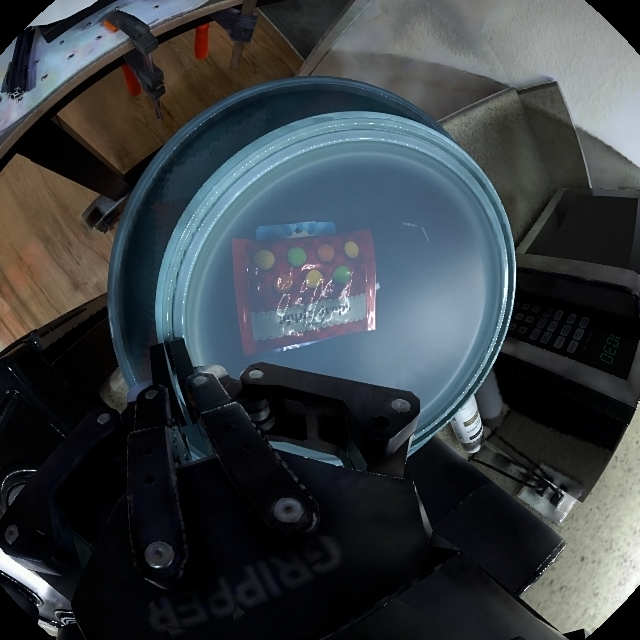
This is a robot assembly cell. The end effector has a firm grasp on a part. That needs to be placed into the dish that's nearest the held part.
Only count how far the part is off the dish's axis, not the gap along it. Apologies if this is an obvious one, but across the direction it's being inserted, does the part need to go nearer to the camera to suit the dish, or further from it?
further
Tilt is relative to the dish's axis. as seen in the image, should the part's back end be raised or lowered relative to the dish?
it should be raised.
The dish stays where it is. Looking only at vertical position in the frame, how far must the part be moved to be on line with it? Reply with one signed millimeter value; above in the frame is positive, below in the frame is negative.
+16 mm
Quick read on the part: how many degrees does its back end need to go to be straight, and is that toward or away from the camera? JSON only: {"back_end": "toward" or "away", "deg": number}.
{"back_end": "away", "deg": 5}
